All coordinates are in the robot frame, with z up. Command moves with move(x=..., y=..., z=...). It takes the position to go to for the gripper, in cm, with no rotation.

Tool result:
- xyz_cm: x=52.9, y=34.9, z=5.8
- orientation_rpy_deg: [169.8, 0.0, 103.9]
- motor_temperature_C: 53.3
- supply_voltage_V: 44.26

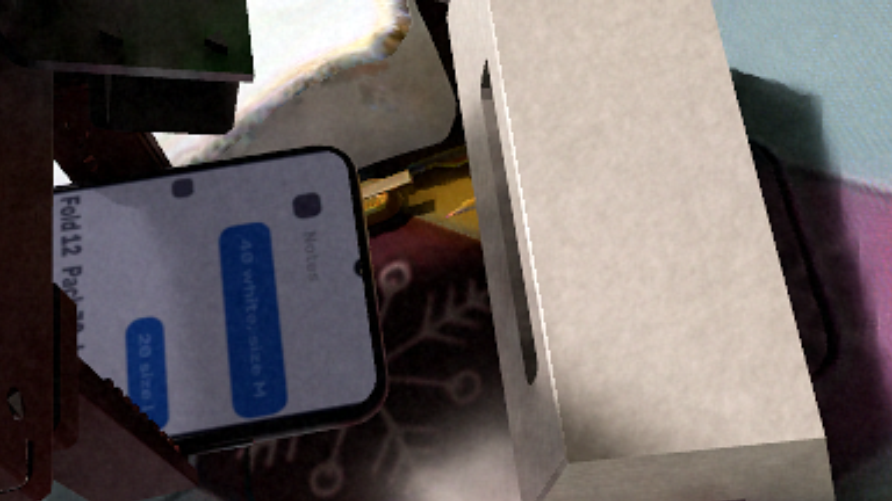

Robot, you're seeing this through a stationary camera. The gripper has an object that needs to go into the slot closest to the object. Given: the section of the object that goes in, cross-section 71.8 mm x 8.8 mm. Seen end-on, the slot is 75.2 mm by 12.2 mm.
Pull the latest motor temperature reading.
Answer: 53.3 C
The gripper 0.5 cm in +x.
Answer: move(x=53.4, y=34.9, z=5.8)
